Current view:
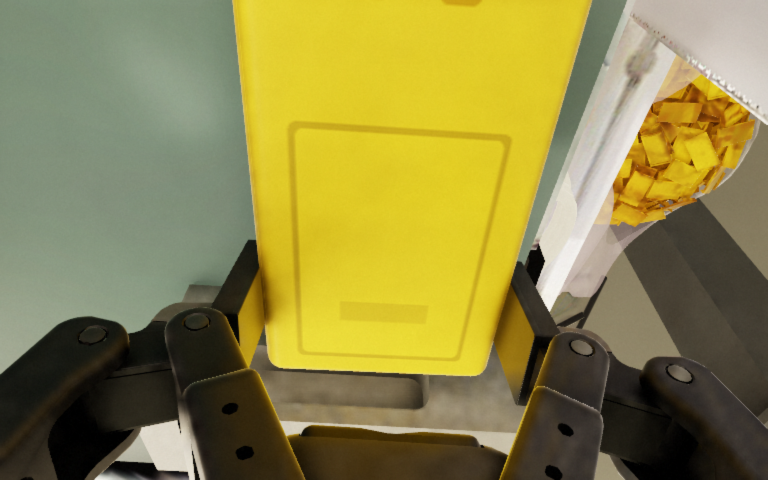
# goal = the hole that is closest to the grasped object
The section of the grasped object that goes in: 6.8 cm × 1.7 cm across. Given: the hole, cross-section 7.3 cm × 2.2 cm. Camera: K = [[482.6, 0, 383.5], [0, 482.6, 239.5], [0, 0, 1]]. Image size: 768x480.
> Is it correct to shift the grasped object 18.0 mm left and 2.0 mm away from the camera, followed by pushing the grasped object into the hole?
Not yet. Tilt the grasped object's tail end 5° towards the camera, pivoting on its leading end. Then make that move, and push it straight in.
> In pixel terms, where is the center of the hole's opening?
(322, 375)
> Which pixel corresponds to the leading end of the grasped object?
(377, 357)
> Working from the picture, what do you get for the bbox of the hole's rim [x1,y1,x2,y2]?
[204, 343, 430, 410]
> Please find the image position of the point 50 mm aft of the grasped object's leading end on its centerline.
(389, 229)
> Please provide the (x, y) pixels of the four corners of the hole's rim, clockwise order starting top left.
(223, 343), (427, 354), (430, 410), (204, 398)
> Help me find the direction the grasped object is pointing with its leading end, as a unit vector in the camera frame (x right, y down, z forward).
[-0.07, 0.81, 0.58]
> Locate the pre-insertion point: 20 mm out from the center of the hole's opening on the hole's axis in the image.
(321, 338)
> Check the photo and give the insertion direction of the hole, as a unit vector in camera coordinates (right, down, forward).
[-0.07, 0.76, 0.64]
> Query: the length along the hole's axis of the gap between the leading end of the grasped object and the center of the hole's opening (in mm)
13.5 mm
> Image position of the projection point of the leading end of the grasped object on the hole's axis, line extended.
(321, 351)
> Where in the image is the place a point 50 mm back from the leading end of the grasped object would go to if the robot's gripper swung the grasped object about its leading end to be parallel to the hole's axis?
(389, 238)
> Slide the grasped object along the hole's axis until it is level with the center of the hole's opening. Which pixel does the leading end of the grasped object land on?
(375, 381)
